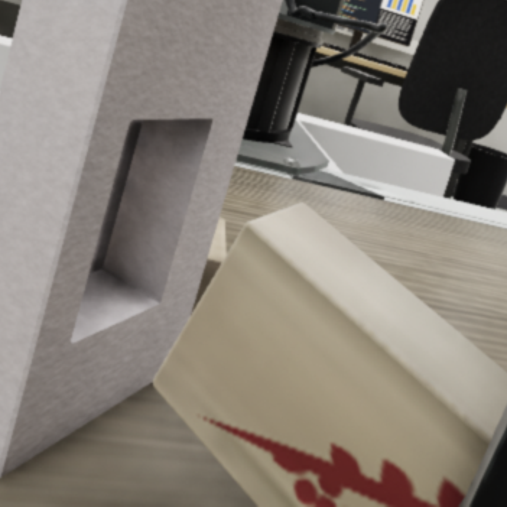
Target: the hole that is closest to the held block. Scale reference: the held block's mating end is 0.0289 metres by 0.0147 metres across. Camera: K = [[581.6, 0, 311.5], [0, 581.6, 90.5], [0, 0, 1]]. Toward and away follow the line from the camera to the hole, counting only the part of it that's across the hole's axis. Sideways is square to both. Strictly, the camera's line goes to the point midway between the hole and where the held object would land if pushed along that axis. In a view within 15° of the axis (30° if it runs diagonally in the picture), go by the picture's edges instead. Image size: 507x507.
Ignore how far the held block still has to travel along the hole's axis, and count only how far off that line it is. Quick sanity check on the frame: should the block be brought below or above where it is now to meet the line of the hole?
Above
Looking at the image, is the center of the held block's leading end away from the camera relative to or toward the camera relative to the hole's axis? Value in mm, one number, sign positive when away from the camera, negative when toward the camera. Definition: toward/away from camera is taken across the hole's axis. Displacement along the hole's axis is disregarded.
-1.5
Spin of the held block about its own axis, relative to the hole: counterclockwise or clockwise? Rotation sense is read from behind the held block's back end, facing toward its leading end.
Counterclockwise
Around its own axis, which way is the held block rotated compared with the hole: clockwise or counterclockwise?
Counterclockwise
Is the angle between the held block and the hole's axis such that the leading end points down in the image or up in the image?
Up
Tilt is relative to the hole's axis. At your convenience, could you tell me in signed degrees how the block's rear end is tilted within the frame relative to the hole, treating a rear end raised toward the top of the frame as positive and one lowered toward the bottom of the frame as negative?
-14.5°
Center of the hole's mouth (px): (147, 222)
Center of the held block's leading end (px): (227, 288)
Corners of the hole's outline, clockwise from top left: (130, 119), (213, 118), (160, 303), (69, 345)
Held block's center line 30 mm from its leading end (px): (397, 455)
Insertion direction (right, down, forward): [-0.86, -0.30, 0.41]
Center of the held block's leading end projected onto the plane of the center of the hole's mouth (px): (132, 236)
